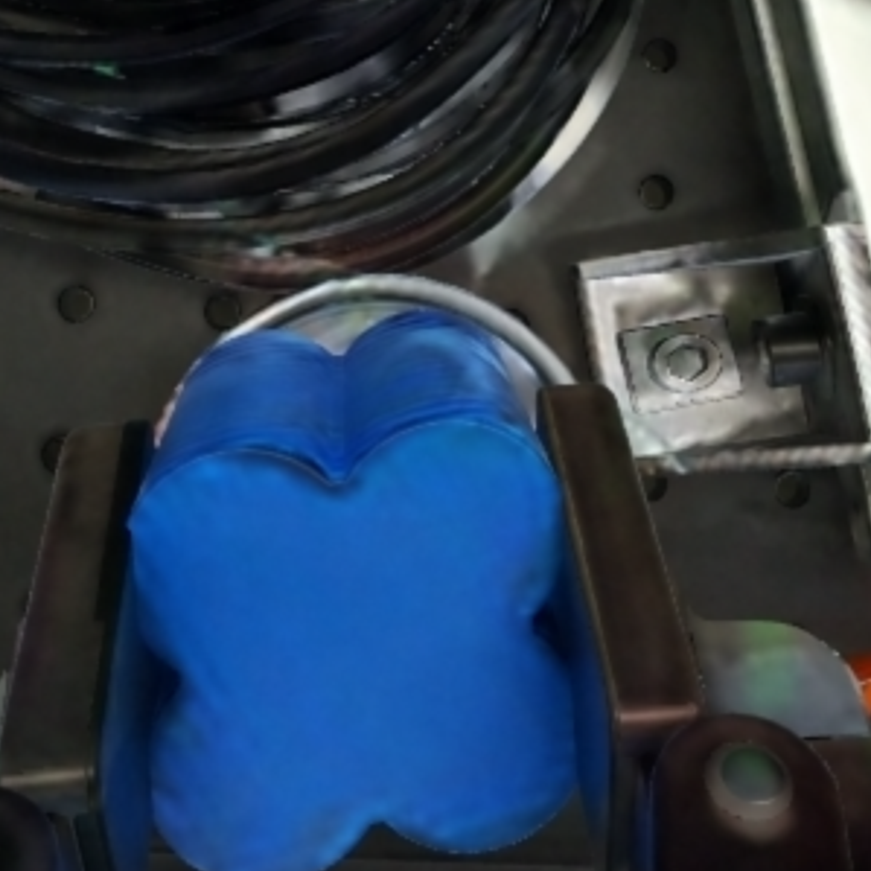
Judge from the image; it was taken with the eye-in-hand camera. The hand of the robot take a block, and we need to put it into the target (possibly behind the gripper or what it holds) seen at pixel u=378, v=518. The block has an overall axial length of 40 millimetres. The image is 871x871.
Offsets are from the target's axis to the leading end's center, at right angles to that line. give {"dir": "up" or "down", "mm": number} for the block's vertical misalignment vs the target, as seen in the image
{"dir": "up", "mm": 8.6}
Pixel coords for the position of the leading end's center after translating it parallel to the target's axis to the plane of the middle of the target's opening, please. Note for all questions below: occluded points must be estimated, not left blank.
(354, 452)
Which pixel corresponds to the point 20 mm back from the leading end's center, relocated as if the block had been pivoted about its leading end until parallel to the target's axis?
(353, 509)
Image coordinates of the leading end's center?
(354, 483)
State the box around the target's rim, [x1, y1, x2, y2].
[162, 300, 591, 748]
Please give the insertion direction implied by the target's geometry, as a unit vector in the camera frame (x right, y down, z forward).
[-0.07, 0.17, 0.98]
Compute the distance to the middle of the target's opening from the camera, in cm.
19.3 cm
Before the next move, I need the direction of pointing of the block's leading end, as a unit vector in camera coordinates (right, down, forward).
[-0.08, -0.05, 1.00]
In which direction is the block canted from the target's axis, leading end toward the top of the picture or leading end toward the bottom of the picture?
up
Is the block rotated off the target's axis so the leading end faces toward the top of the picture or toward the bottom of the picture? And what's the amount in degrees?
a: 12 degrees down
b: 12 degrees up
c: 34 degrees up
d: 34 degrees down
b
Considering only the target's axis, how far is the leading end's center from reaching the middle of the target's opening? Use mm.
Unclear when looking along the axis: about 24 to 44 mm. A side view would help.
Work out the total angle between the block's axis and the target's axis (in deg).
12
